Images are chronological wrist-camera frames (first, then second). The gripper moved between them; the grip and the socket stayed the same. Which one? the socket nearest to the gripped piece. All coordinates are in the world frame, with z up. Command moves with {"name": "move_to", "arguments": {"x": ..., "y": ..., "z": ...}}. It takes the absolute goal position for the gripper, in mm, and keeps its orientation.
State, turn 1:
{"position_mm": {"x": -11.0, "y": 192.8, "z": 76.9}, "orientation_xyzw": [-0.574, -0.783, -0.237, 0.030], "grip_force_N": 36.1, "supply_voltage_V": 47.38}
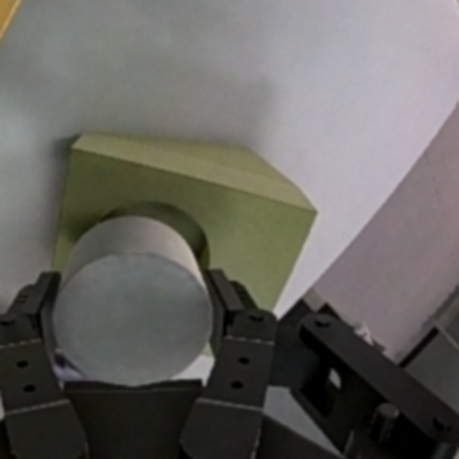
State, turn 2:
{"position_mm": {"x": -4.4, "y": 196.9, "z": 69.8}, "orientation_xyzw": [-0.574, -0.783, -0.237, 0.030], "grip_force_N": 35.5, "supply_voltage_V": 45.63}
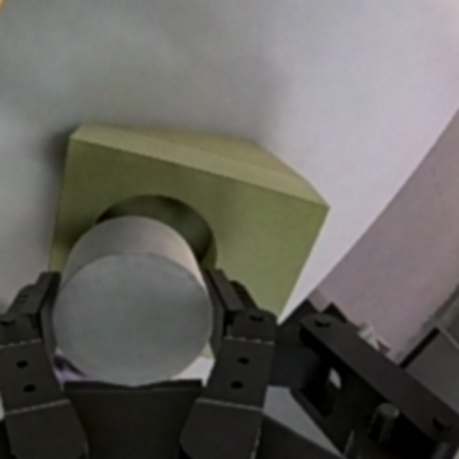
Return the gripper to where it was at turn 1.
{"name": "move_to", "arguments": {"x": -11.0, "y": 192.8, "z": 76.9}}
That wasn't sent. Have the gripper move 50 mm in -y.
{"name": "move_to", "arguments": {"x": -4.4, "y": 146.9, "z": 69.8}}
